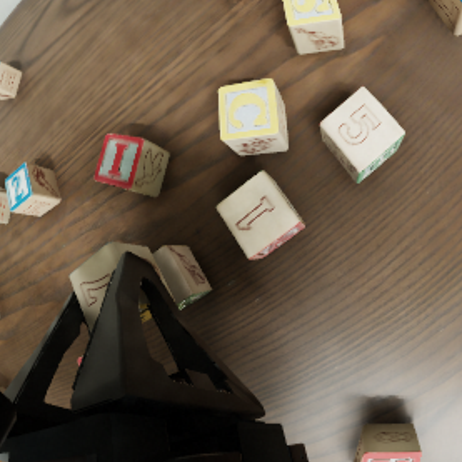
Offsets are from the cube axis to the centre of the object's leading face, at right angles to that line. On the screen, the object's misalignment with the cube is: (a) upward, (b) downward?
(b) downward
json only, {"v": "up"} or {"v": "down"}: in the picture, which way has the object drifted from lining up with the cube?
{"v": "down"}
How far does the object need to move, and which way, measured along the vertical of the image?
1.6 mm toward the top
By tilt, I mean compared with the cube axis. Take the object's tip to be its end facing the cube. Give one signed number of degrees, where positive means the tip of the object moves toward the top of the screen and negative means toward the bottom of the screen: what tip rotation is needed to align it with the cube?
4
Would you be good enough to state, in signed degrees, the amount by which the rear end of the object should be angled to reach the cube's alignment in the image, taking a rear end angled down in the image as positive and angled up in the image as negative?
+4°
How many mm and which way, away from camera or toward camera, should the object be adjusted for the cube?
2.0 mm toward the camera.
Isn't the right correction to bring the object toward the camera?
Yes
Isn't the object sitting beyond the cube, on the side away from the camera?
Yes
